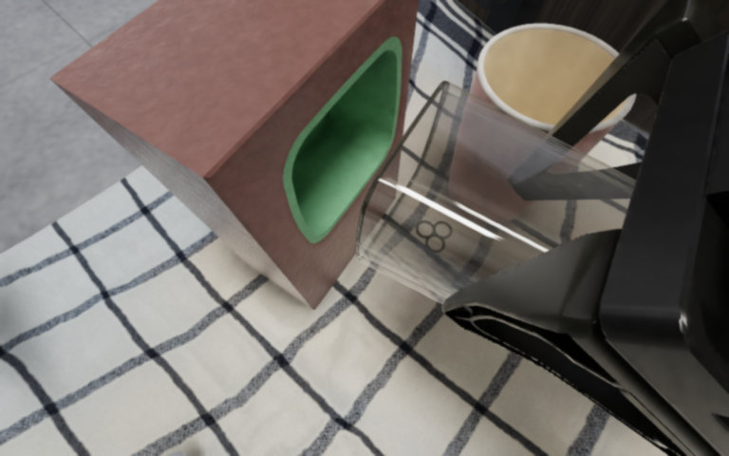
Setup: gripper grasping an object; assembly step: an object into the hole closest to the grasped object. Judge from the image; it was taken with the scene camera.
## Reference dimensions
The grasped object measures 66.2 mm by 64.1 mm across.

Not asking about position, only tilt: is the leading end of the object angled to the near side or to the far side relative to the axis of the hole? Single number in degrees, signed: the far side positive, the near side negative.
-4
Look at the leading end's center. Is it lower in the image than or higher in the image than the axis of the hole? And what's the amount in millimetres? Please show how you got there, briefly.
Leading end at (397, 178), hole at (352, 153)
Gap along the axis ≈ 22.5 mm
Pushed straight in, it lands at (351, 153)
Its miss has a component of 0.8 px toward the bottom of the picture
Scale that way ≈ 2.42 px/mm
Offset = 0.8 / 2.42 = 0.3 mm
Answer: Lower, 0.3 mm
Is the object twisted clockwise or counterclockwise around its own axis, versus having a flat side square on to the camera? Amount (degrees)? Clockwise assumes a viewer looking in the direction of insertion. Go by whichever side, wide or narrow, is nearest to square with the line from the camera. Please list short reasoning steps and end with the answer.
Across its leading end, its midline runs from (355, 243) to (433, 124)
Square to the camera, that would run from (360, 249) to (438, 101)
So it's rolled about 33° clockwise
Answer: Clockwise, 33°
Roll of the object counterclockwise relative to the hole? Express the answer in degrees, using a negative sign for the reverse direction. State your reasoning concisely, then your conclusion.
Across its leading end, its midline runs from (355, 243) to (433, 124)
Matched to the hole, that would run from (355, 244) to (434, 122)
So it's rolled about 2° clockwise
Answer: -2
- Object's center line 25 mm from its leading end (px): (454, 207)
